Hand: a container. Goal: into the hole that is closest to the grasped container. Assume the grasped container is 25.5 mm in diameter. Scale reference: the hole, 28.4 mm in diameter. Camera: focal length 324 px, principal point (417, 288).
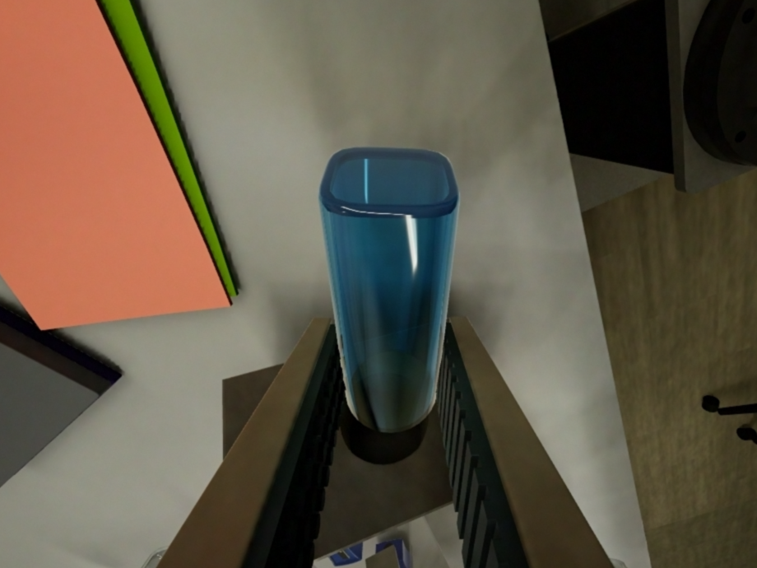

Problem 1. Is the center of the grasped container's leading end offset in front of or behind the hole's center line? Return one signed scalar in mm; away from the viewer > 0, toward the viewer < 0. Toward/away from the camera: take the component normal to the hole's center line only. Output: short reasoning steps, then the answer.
Leading end at (391, 386), hole at (384, 414)
Gap along the axis ≈ 18.5 mm
Pushed straight in, it lands at (391, 405)
Its miss has a component of 8.8 px away from the viewer
Scale that way ≈ 3.16 px/mm
Offset = 8.8 / 3.16 = 2.8 mm
=> +2.8
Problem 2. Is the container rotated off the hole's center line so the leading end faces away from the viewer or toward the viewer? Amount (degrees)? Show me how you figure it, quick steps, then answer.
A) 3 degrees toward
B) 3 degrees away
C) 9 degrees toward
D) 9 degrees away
Leading end at (391, 386)
50 mm back along its center line: (391, 244)
If it were straight, that would be at (393, 278)
The difference has a component of 36.7 px away from the viewer
At about 4.61 px/mm, that's 36.7 / 4.61 = 8.0 mm
Its back end leans asin(8.0 / 50) = 9° that way, so its leading end points toward the viewer
=> C
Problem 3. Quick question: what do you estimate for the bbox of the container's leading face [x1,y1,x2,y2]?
[345, 348, 436, 432]
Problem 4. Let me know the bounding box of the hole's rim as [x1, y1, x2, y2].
[339, 372, 428, 464]
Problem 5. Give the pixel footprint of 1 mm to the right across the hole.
3.1
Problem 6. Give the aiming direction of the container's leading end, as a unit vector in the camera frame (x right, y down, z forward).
[-0.05, 0.71, 0.71]
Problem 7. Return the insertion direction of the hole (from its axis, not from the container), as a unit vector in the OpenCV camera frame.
[-0.07, 0.58, 0.81]
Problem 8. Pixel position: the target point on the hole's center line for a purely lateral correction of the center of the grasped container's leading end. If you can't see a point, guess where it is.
(383, 396)
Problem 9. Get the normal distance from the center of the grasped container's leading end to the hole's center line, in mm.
3.6 mm
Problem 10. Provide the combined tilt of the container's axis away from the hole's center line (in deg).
9 degrees
